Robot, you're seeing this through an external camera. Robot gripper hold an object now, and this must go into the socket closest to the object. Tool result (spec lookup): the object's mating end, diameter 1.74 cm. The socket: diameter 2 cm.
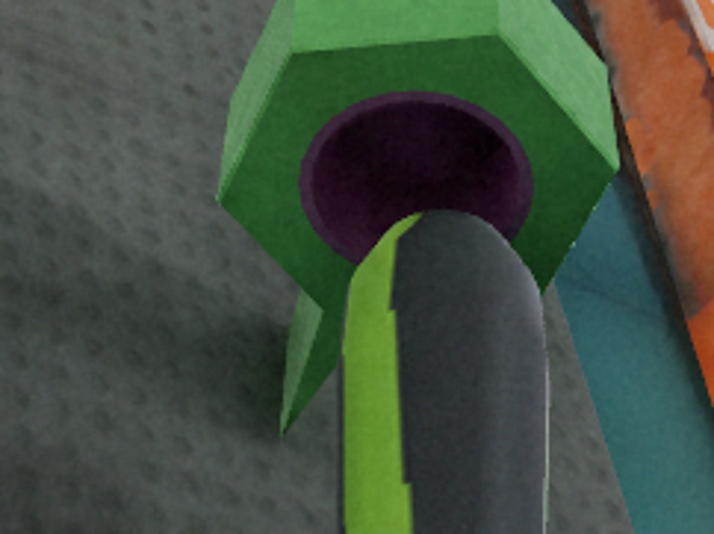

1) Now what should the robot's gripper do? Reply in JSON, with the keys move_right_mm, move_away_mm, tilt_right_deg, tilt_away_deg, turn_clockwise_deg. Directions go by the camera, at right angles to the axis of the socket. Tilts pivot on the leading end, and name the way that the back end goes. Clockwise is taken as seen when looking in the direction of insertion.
{"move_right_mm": -2.5, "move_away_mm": 2.5, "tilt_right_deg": 0, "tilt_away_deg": -1, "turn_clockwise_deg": 0}
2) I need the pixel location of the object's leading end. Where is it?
[442, 255]
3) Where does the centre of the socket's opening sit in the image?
[415, 187]
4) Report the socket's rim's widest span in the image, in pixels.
211 px
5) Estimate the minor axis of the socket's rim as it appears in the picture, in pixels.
168 px
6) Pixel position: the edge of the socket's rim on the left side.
[310, 186]
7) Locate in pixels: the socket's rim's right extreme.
[521, 188]
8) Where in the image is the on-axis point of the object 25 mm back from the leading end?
[445, 461]
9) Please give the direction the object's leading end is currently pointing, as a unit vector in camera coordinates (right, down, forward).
[0.06, -0.47, 0.88]
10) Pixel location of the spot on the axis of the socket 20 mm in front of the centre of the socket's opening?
[415, 328]
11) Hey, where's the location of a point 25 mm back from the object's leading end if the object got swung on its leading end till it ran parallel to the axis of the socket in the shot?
[445, 459]
